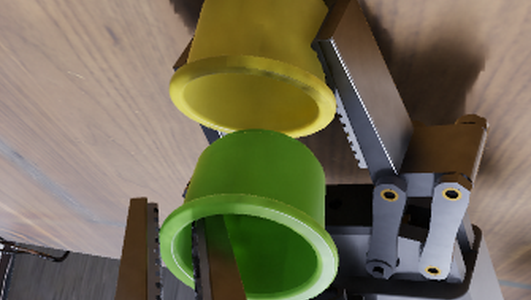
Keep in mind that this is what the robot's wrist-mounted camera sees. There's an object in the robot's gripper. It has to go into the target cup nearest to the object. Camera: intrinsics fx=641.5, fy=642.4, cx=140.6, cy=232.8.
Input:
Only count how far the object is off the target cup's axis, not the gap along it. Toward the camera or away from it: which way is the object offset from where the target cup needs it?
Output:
Toward
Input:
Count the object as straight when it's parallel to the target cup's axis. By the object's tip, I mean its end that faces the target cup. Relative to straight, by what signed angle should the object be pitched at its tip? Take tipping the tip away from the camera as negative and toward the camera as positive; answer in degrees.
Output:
+24°
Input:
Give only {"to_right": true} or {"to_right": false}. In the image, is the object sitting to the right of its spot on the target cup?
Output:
{"to_right": true}
